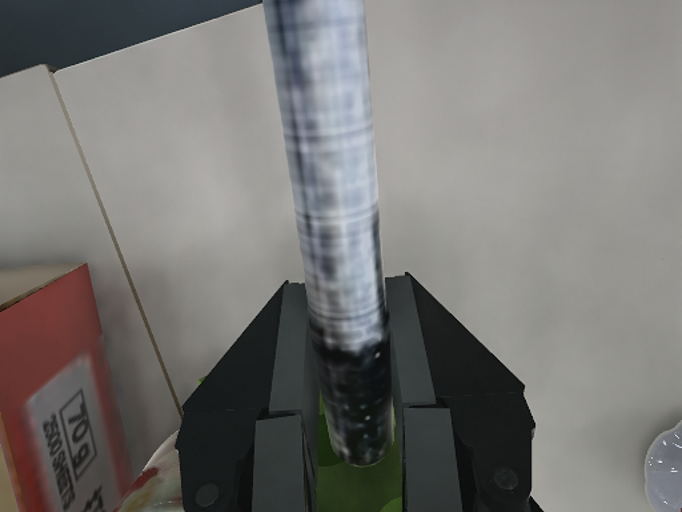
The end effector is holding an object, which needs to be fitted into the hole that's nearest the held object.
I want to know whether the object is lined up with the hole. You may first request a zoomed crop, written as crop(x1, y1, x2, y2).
crop(230, 172, 570, 512)
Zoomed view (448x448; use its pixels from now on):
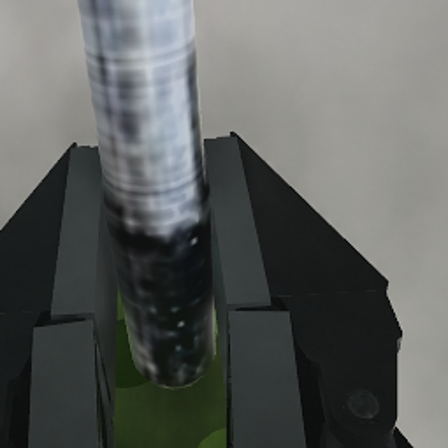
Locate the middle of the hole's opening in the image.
x=128, y=350
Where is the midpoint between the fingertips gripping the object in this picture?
x=158, y=199
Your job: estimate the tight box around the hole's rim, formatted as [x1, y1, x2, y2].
[85, 318, 172, 387]
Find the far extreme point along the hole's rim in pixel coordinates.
x=125, y=318
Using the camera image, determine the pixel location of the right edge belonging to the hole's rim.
x=172, y=343
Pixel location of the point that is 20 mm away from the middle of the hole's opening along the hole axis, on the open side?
x=116, y=280
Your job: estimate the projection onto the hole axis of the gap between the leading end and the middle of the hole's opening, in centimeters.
0.30 cm
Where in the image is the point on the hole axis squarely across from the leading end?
x=127, y=340
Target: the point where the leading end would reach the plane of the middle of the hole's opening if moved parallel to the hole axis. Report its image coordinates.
x=176, y=372
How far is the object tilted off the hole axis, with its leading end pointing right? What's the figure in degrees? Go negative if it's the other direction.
-1
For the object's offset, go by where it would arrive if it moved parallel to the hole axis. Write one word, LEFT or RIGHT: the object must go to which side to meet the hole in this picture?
LEFT
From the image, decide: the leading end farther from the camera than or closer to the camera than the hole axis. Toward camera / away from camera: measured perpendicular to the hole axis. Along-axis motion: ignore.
Closer
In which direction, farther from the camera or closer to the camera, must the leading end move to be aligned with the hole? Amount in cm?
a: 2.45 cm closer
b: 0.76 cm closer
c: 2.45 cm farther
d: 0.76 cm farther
d
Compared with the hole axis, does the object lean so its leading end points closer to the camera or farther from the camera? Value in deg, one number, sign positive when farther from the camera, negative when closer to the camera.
-2
